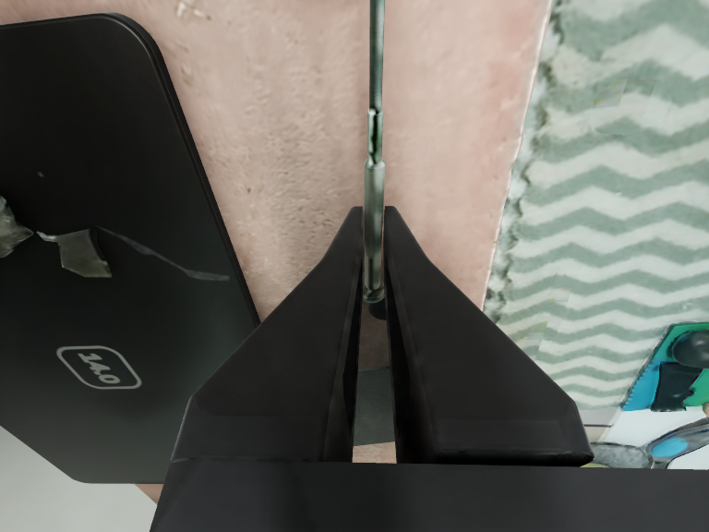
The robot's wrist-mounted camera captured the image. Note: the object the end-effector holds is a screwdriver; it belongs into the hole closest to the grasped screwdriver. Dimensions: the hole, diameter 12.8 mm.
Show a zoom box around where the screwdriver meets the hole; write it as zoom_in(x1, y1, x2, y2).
zoom_in(260, 190, 440, 370)
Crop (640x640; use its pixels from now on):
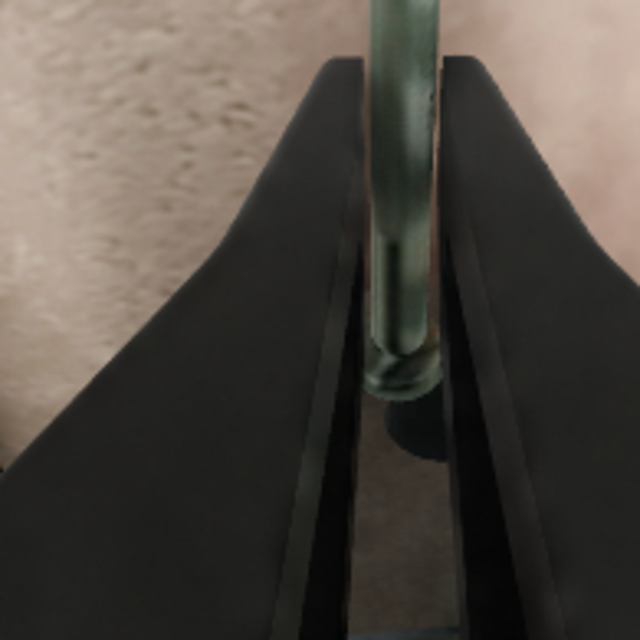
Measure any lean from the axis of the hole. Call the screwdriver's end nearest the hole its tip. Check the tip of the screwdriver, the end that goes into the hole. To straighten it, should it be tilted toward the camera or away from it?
Toward the camera
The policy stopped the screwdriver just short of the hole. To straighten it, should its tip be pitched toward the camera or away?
Its tip should be pitched toward the camera.
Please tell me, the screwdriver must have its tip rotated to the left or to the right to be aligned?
To the left.
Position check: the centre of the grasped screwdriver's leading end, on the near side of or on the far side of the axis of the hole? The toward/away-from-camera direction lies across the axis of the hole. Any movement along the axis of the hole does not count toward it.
Near side
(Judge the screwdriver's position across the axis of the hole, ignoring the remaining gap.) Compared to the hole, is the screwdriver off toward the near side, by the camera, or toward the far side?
Toward the near side, 2.4 mm.
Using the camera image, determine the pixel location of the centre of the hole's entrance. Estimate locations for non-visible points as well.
(440, 420)
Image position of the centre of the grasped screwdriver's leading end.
(398, 367)
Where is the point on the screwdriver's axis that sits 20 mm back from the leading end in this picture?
(400, 248)
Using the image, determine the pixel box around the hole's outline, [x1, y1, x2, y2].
[383, 381, 496, 462]
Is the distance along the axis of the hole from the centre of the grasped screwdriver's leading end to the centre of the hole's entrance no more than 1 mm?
No
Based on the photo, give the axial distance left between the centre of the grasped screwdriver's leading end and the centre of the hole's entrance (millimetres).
9.9
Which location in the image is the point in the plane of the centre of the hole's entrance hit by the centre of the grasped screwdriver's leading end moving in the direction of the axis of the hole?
(393, 430)
